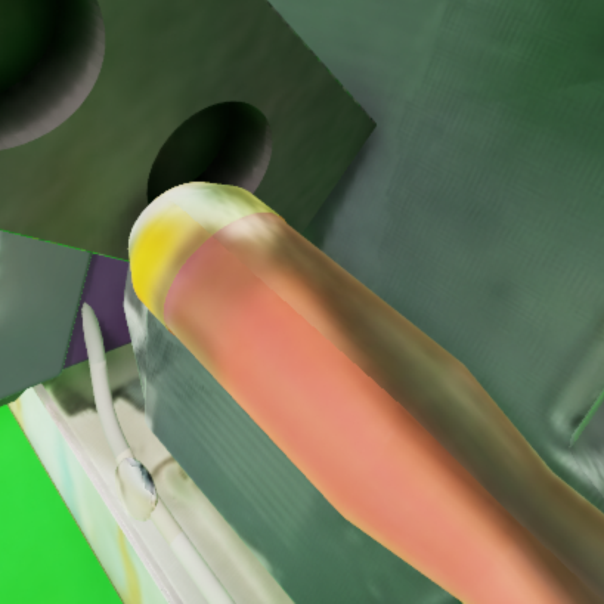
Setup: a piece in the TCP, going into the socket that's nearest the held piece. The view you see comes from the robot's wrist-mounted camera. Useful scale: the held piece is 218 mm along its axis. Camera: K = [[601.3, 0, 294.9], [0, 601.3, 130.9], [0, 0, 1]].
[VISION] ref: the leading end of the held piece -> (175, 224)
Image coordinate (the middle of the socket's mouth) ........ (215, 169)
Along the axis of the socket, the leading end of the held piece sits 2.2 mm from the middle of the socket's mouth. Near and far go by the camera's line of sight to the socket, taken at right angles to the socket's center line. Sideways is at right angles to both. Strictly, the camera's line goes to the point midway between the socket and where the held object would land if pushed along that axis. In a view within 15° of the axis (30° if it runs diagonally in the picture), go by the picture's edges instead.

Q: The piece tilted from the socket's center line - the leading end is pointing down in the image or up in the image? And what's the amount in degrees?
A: 1.4° up
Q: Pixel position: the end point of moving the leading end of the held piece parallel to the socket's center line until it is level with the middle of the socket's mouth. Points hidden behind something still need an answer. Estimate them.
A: (169, 218)
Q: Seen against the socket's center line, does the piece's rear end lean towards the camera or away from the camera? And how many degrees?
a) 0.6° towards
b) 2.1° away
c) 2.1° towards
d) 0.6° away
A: b
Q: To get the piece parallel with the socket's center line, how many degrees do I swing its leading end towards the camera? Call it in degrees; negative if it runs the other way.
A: -2.1
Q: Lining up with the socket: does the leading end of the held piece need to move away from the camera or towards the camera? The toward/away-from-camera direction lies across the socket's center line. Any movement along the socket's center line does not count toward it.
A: Away
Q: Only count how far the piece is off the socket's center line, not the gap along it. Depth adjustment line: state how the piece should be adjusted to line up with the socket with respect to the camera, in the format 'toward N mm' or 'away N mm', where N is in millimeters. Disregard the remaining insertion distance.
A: away 1 mm
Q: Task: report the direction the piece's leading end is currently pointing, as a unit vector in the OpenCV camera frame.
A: [-0.70, -0.50, 0.52]
